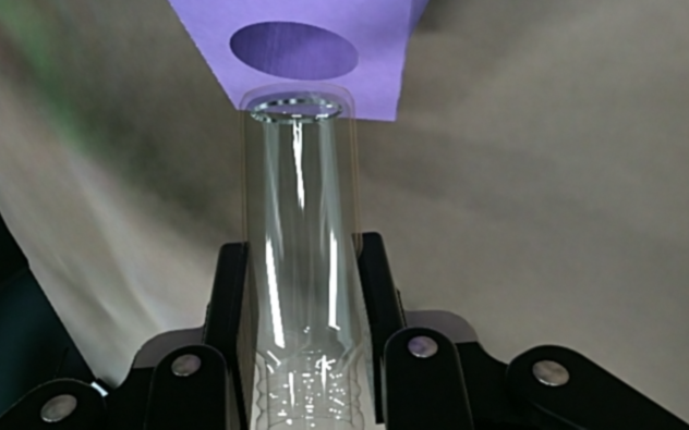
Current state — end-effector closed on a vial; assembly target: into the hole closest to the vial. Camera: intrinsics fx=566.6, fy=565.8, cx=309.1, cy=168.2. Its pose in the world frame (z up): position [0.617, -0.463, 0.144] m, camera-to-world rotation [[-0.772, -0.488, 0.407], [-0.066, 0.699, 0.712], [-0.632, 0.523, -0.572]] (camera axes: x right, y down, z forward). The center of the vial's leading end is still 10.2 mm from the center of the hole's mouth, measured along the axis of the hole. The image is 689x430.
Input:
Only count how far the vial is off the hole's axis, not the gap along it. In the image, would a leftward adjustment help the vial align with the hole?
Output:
Yes
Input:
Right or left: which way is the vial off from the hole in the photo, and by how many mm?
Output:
Right, 1.7 mm
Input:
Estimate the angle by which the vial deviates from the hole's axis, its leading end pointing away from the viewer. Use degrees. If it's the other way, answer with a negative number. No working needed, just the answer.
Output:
-6
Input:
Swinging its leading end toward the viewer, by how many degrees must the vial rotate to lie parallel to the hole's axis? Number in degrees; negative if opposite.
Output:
-6
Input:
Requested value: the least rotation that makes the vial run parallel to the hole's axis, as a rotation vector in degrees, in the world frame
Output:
[8, 8, 0]
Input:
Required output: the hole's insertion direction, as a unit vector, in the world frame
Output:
[0.48, -0.51, -0.71]
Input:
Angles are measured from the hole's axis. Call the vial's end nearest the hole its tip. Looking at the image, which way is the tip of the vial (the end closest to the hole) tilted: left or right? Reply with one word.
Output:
left
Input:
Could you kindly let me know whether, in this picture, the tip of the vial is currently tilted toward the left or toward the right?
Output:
The tip is tilted toward the left.
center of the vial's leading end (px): [296, 95]
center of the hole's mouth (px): [294, 54]
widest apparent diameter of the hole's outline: 131 px
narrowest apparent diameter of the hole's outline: 57 px
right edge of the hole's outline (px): [358, 62]
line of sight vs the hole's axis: 65°
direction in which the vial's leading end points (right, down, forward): [-0.04, -0.99, 0.13]
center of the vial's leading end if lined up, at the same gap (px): [289, 94]
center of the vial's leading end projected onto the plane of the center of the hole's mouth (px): [301, 54]
